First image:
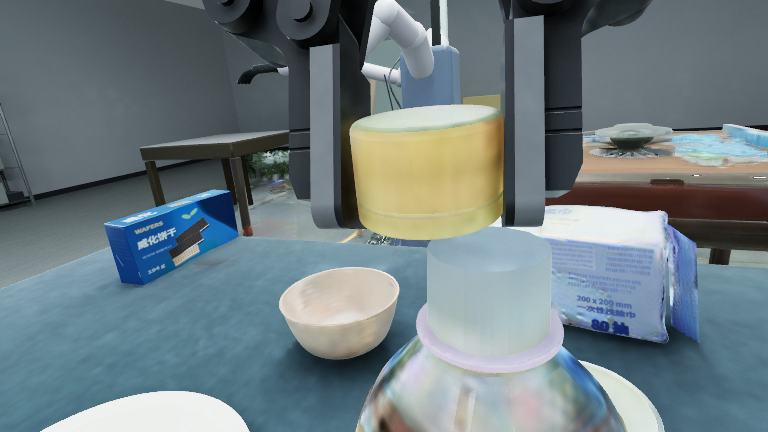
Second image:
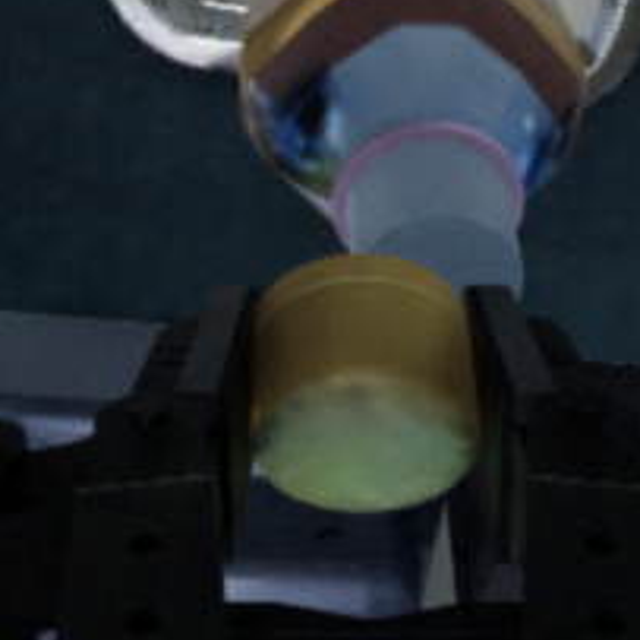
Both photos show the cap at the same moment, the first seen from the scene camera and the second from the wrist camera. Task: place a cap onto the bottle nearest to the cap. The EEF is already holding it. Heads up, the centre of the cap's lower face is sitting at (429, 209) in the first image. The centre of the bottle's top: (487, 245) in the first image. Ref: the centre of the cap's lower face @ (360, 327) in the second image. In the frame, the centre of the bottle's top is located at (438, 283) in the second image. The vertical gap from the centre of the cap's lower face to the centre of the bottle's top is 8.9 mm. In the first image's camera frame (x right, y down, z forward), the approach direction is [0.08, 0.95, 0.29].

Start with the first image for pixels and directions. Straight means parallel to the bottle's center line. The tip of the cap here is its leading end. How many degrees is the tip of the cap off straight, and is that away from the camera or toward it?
5°, away from the camera

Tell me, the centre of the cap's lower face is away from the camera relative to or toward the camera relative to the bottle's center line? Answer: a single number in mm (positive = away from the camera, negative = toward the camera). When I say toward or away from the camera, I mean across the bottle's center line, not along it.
0.1
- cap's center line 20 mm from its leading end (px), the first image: (423, 120)
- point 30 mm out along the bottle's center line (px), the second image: (458, 436)
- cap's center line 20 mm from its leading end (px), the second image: (363, 443)
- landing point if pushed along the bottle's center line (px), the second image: (359, 287)
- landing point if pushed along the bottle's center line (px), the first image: (431, 246)
